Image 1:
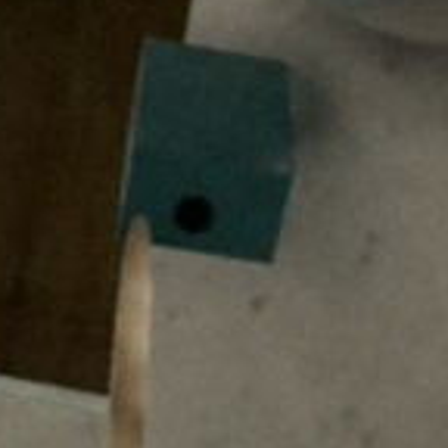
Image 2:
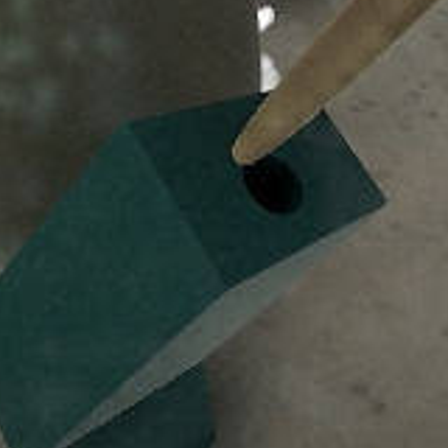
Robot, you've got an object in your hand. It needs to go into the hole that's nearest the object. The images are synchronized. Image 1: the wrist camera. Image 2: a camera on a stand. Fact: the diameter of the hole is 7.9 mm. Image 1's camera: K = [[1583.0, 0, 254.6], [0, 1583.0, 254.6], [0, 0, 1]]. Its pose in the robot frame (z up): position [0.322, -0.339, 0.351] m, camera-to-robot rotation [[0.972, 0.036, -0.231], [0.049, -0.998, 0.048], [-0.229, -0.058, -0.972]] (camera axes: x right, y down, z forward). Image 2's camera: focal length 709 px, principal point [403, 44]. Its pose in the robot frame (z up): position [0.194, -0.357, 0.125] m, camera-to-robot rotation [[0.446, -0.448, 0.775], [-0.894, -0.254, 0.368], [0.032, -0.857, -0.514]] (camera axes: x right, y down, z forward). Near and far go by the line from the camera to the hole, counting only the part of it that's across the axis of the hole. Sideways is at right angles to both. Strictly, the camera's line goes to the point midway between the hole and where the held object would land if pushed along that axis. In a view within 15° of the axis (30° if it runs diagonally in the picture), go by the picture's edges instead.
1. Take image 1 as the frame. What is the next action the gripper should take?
Move the object 9.8 mm right and 2.5 mm farther from the camera. Then push it straight in.
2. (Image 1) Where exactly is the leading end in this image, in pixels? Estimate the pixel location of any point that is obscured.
[140, 220]
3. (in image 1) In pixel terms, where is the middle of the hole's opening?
[194, 214]
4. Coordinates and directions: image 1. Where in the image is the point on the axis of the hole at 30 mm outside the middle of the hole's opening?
[190, 306]
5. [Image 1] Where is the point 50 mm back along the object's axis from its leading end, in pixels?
[128, 388]
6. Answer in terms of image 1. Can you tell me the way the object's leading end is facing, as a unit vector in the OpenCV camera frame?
[-0.02, -0.54, 0.84]
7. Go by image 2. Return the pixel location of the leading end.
[239, 158]
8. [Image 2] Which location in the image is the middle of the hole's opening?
[273, 183]
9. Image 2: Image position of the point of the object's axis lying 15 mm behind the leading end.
[332, 62]
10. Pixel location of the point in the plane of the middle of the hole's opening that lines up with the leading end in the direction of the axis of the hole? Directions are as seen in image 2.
[201, 197]
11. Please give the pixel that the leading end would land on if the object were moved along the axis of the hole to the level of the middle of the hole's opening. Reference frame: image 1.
[142, 199]
